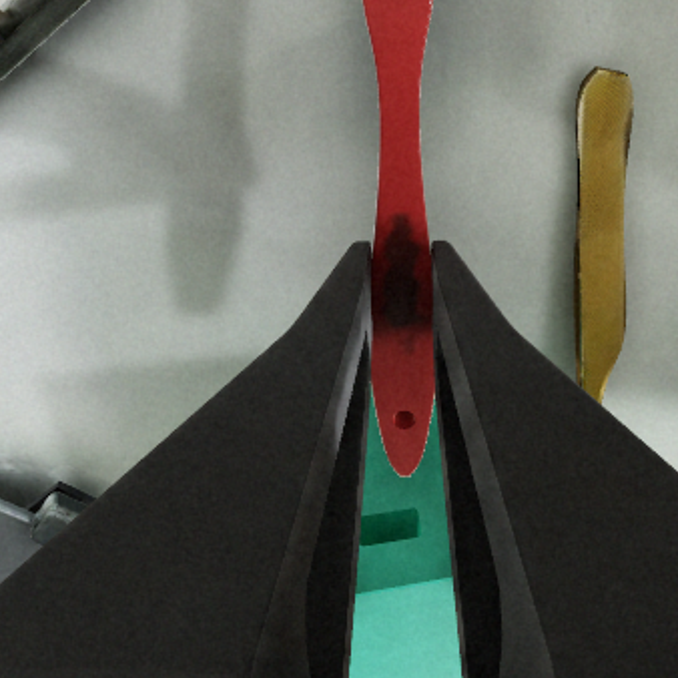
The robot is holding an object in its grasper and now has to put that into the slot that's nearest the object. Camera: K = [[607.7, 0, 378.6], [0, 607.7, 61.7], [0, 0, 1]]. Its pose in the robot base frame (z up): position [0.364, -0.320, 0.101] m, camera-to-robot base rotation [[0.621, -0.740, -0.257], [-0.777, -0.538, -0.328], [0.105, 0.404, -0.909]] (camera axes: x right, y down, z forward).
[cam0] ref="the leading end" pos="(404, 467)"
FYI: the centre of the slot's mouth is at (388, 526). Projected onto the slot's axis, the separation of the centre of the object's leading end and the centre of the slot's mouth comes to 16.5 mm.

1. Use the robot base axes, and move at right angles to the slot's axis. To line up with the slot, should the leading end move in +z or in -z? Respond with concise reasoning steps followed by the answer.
Move right ≈ -3.6 mm, along [0.64, -0.76, 0.10]
Move away from the camera ≈ -1.7 mm, along [0.07, -0.08, -0.99]
z: -3.6 × 0.1 + -1.7 × -0.99 = 1.3 mm
=> +z

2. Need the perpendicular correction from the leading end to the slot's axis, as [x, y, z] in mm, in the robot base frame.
[-2.4, 2.8, 1.3]

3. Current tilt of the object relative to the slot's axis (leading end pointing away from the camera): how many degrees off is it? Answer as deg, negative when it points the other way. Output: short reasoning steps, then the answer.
If it were straight, the object would be seen about 32° from end-on
It's seen about 40° from end-on
Its tail end leans 40 - 32 = 8° away from the camera, so its leading end points towards the camera
=> -8

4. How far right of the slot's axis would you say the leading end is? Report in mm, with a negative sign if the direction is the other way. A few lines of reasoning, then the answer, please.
Leading end at (404, 467), slot at (388, 526)
Gap along the axis ≈ 16.5 mm
Pushed straight in, it lands at (405, 517)
Its miss has a component of 17.1 px right
Scale that way ≈ 4.79 px/mm
Offset = 17.1 / 4.79 = 3.6 mm
=> 3.6

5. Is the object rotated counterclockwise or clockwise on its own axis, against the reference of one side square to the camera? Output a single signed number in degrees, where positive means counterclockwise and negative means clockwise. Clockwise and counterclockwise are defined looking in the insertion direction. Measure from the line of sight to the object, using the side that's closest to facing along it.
1

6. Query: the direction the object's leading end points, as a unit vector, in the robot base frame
[-0.77, -0.63, 0.14]

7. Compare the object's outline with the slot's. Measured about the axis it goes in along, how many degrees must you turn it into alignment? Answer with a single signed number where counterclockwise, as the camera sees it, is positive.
+8 degrees

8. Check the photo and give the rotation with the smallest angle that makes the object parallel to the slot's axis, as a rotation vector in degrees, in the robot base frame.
[5, -6, 1]

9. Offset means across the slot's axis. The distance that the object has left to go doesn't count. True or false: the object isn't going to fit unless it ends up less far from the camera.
True

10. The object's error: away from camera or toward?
Away from the camera.
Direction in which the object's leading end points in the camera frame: [0.03, 0.96, 0.28]
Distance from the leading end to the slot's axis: 3.9 mm
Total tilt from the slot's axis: 8°
